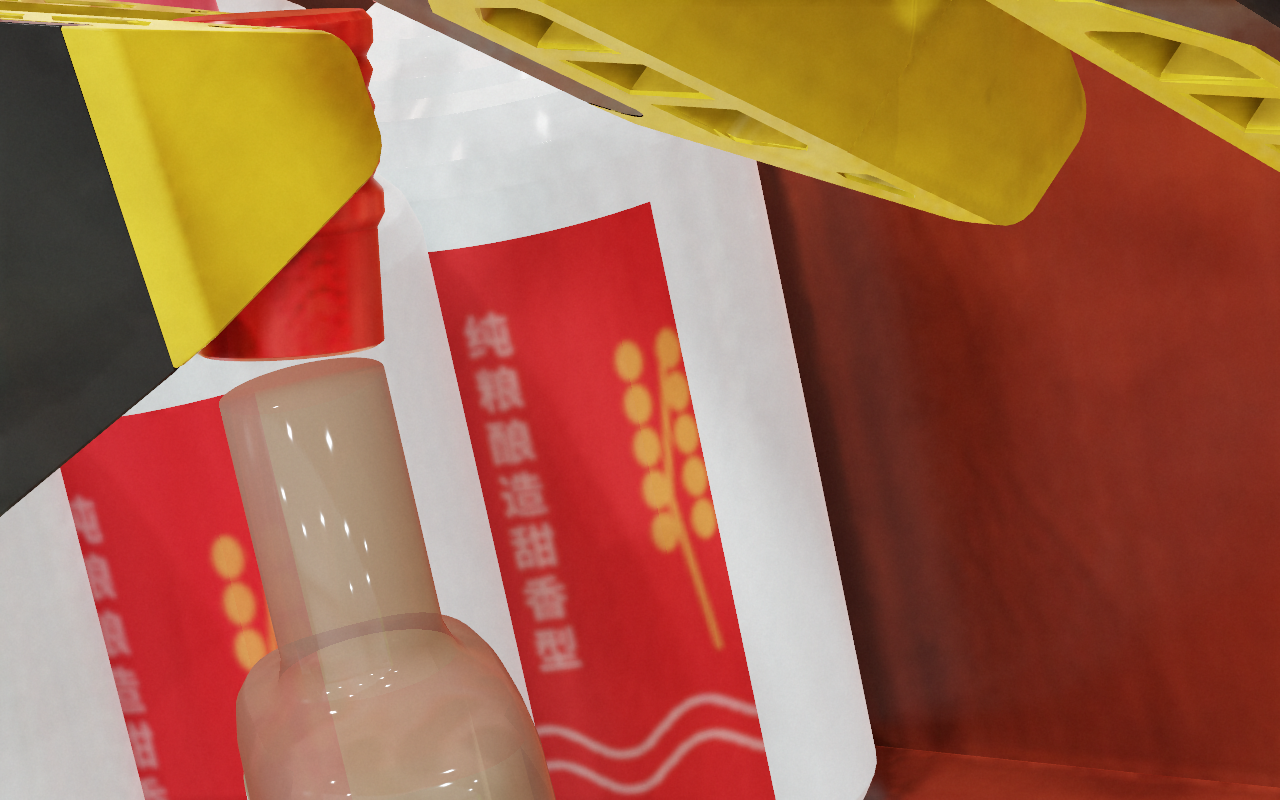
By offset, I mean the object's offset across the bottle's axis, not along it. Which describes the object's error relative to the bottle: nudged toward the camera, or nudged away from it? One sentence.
It's nudged away from the camera.
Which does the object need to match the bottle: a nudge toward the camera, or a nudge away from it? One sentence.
It needs a nudge toward the camera.
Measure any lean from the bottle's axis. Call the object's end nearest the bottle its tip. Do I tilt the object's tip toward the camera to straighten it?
No.
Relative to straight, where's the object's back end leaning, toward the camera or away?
It's leaning away from the camera.
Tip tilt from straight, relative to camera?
8° toward the camera.
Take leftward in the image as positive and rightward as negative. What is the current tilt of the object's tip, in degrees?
10°
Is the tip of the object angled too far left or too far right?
Too far left
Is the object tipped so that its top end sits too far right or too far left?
right
